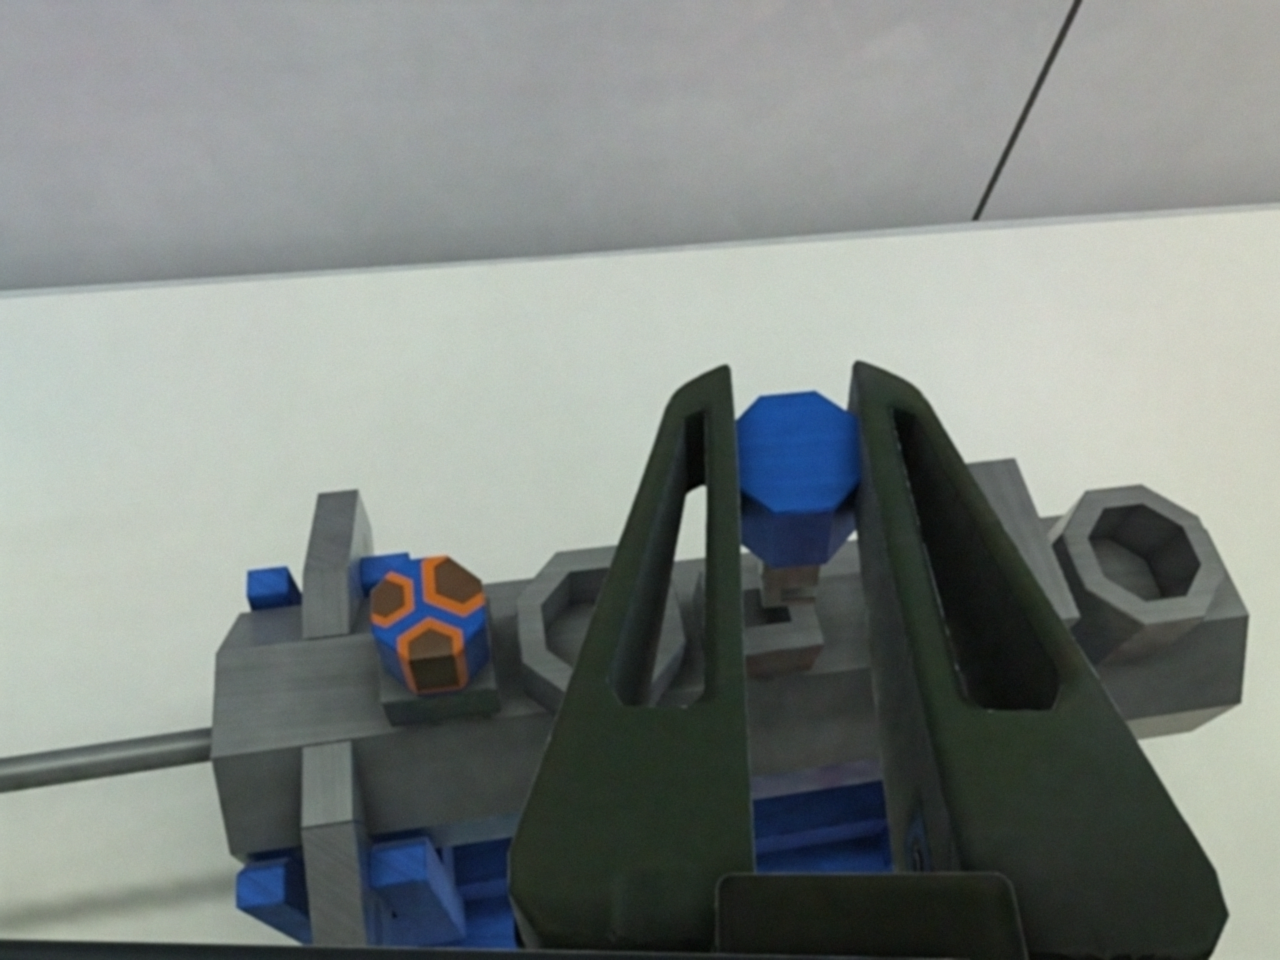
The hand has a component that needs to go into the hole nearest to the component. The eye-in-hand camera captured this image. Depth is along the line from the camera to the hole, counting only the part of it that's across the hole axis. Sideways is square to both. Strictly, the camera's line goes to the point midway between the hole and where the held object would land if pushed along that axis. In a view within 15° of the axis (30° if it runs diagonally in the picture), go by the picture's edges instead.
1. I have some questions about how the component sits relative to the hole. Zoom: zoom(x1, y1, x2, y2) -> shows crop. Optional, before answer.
zoom(660, 430, 950, 720)
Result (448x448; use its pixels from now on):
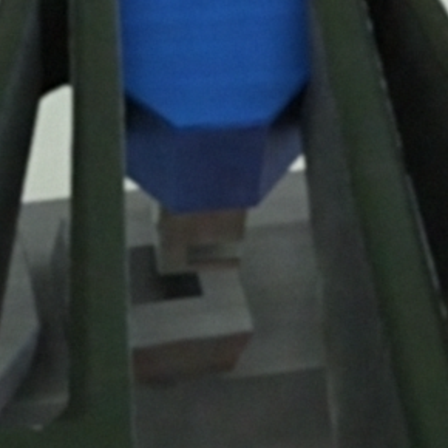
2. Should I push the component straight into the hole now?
No. Swing the component's tail end 8° to the right and 6° away from the viewer, pivoting on its bottom. Twist it 7° anticlockwise, as seen from its tail end. Move the component 2 mm to the left and 2 mm away from the viewer. Then push it straight in.
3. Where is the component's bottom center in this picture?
(196, 243)
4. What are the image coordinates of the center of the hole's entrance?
(157, 272)
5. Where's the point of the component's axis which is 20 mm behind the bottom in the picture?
(201, 156)
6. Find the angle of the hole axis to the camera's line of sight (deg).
26°
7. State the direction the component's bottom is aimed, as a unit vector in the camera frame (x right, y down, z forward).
[0.10, 0.47, 0.88]
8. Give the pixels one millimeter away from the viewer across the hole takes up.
8.5
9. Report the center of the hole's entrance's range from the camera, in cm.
17.1 cm
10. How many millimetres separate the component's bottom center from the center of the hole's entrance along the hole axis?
14 mm
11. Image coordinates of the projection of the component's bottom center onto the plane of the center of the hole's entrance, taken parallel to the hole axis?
(170, 300)
